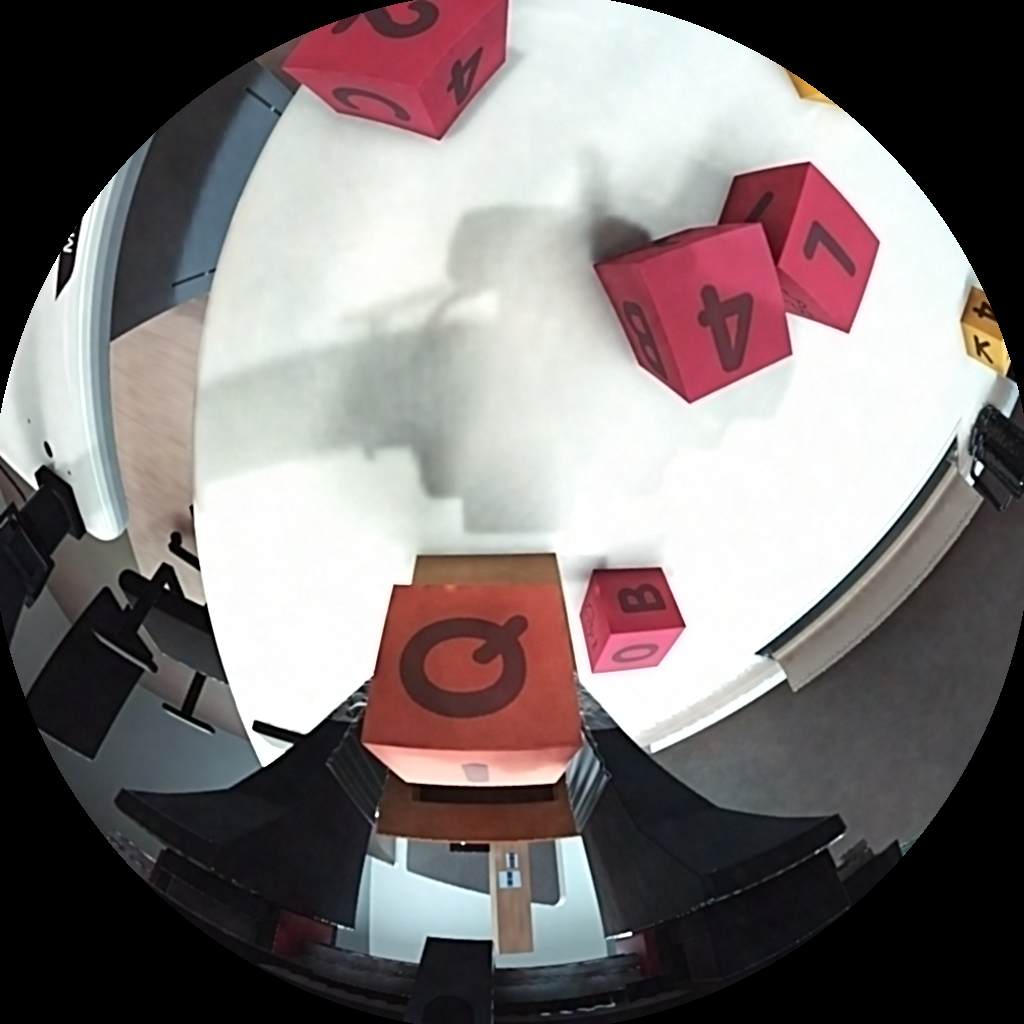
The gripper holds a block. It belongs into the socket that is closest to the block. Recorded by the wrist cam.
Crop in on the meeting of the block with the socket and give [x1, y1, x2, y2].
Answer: [390, 610, 660, 880]
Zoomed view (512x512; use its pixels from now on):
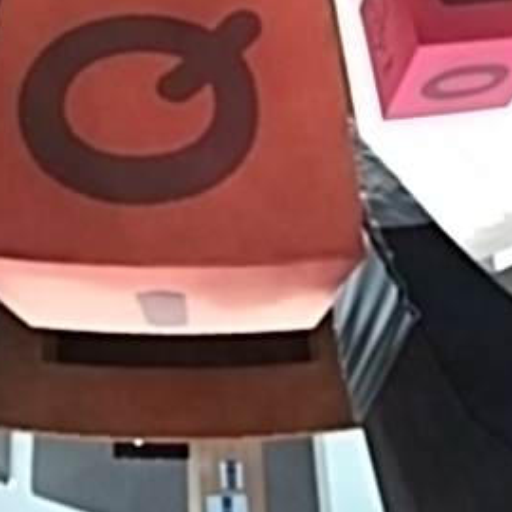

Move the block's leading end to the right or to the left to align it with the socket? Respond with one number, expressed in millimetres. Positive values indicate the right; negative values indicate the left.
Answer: +0.1

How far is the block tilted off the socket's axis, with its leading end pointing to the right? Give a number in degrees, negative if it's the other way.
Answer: -1

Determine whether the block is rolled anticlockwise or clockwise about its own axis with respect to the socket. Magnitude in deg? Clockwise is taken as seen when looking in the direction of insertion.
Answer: 0 degrees

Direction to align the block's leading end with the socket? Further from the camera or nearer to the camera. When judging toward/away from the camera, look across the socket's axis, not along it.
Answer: Nearer

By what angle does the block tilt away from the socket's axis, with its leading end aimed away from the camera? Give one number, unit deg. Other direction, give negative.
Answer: 0

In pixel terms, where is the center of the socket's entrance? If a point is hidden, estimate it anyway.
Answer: (177, 247)

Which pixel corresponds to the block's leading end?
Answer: (170, 211)

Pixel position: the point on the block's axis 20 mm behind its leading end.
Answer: (165, 173)

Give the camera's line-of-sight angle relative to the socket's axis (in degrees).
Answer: 16

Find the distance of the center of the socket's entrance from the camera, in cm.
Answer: 15.3 cm

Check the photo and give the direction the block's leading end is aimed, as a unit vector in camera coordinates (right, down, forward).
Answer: [-0.03, 0.80, 0.60]

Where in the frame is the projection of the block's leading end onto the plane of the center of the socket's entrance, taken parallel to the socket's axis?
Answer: (175, 236)
